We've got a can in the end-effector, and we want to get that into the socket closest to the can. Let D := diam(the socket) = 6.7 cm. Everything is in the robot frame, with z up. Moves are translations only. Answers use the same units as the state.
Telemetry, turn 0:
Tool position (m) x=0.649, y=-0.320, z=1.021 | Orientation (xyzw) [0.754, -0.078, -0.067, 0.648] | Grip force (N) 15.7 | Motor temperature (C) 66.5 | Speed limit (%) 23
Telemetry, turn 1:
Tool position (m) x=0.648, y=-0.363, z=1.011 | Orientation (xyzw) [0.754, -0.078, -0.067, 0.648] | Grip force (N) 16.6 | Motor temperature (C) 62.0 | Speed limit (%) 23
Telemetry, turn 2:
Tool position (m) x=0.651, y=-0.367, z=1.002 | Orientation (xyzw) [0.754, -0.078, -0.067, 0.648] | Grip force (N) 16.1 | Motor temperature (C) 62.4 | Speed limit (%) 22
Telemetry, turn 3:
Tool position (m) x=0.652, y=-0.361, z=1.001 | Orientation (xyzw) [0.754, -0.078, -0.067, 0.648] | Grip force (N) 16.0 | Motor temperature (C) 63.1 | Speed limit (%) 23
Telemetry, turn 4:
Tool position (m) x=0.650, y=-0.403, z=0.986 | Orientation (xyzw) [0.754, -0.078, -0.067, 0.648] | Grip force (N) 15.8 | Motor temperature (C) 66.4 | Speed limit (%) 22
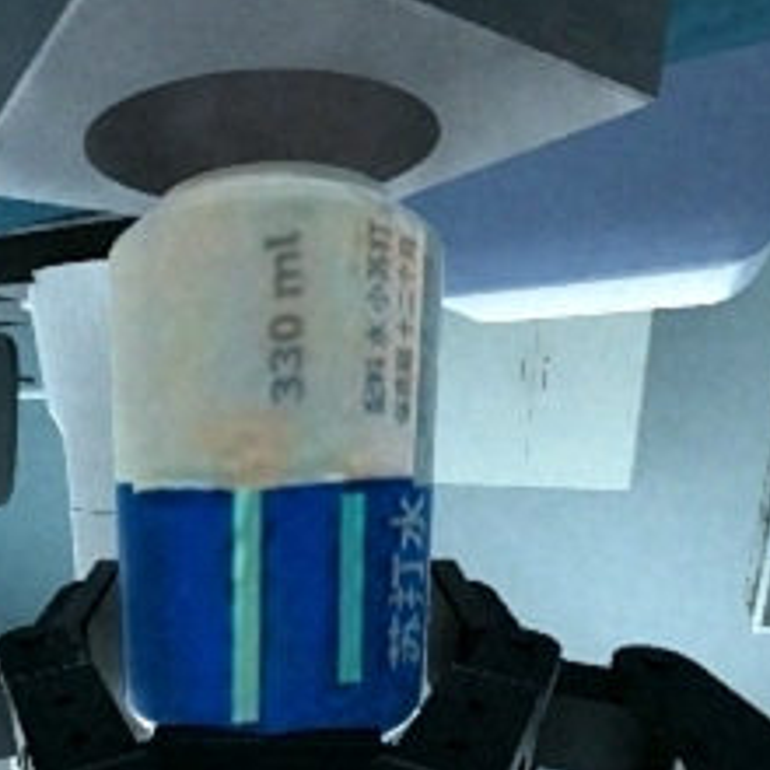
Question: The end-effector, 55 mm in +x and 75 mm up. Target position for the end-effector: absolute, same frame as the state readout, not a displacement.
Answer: x=0.705, y=-0.403, z=1.061
